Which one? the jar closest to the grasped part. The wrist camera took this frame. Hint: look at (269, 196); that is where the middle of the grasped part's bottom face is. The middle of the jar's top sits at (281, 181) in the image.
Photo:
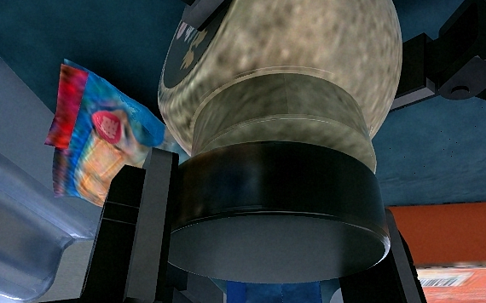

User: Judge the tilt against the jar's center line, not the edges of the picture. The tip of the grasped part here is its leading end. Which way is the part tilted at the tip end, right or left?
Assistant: Right

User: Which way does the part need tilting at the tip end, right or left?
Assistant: Left

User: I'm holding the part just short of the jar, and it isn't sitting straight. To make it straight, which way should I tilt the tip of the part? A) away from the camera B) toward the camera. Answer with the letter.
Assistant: A

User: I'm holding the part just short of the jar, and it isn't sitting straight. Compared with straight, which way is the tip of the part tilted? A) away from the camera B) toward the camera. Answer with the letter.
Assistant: B

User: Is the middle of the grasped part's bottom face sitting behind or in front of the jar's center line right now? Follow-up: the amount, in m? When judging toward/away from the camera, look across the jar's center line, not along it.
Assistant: 0.0007 m behind
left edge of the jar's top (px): (190, 188)
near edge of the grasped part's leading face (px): (262, 138)
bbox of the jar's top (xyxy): [188, 117, 376, 226]
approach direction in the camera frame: [-0.01, -0.77, 0.64]
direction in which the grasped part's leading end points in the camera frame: [0.03, -0.84, 0.54]
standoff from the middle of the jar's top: 0.0045 m
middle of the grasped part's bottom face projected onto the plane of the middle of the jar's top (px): (268, 184)
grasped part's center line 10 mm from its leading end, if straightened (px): (271, 227)
